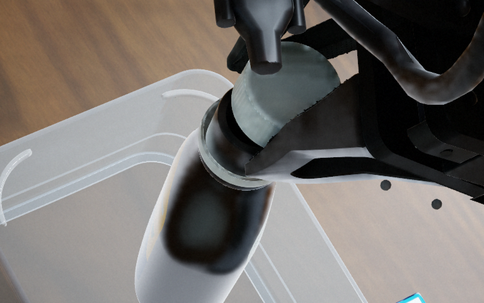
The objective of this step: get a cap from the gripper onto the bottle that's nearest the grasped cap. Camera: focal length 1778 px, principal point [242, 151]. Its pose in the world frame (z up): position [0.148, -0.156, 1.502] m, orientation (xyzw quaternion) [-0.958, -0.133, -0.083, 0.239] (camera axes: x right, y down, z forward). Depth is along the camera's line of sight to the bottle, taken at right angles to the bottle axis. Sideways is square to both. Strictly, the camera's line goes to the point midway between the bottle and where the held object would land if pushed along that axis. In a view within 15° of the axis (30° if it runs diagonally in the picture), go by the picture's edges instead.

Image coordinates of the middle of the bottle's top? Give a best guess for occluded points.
[258, 117]

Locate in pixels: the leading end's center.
[280, 106]

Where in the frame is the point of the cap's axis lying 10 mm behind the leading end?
[290, 91]

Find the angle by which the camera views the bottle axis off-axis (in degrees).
31°

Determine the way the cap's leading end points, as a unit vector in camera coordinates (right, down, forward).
[-0.27, 0.43, 0.86]

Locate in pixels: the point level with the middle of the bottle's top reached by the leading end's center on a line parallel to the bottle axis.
[275, 118]

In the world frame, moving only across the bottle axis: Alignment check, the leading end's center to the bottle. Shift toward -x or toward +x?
-x

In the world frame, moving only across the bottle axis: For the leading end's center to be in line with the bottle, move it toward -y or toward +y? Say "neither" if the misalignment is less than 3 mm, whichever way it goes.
neither

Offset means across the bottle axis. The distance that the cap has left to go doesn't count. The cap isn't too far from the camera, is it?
Yes, it is.

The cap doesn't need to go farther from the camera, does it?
No, it doesn't.

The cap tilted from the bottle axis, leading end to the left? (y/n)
Yes

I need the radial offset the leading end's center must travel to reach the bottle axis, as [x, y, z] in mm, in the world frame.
[-5.0, -1.6, 0.0]

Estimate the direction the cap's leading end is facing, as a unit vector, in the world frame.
[-0.04, -0.01, -1.00]
